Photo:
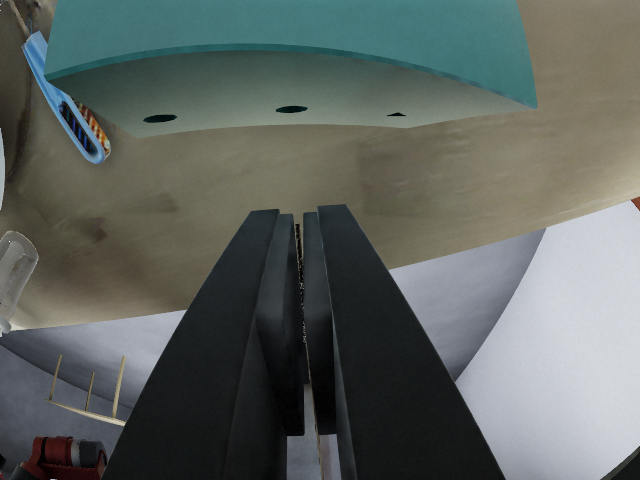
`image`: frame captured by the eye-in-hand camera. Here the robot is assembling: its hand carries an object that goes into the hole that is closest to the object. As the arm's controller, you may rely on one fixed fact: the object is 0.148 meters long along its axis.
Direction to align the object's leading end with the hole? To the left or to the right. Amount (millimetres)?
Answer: 0 mm
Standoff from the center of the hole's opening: 26 mm
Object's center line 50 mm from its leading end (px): x=313, y=395
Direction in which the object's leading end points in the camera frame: [-0.07, -0.98, -0.18]
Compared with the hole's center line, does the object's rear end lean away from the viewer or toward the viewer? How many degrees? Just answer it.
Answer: Toward, 3°
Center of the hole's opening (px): x=291, y=109
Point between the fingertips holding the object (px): x=302, y=265
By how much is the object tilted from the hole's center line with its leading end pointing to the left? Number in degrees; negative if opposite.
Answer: 0
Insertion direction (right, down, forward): [-0.06, -0.97, -0.23]
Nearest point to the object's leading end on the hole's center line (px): x=299, y=223
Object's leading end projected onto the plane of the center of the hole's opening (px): x=289, y=109
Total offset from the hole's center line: 0 mm
